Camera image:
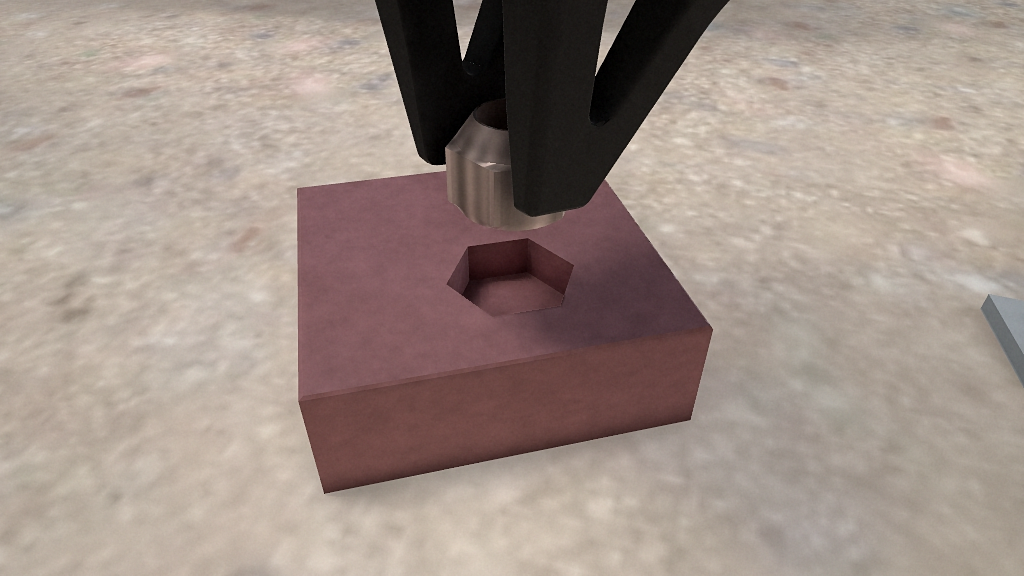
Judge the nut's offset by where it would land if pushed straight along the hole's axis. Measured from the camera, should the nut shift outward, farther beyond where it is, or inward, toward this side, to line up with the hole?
Outward

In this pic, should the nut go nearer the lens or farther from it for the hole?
Farther
